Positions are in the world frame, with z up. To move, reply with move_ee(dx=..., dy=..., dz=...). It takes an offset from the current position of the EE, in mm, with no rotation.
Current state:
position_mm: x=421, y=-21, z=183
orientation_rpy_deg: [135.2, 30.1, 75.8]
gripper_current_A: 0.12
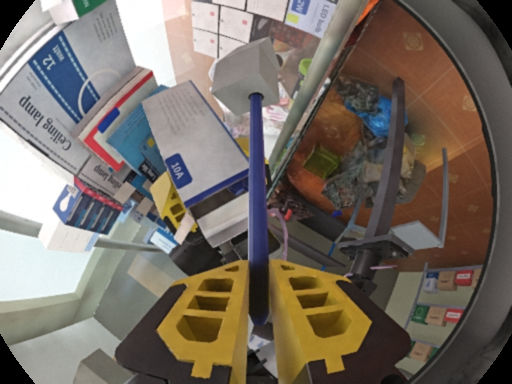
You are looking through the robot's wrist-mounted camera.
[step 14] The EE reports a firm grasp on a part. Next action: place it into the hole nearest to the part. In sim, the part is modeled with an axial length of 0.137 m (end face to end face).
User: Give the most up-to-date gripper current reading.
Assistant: 0.12 A
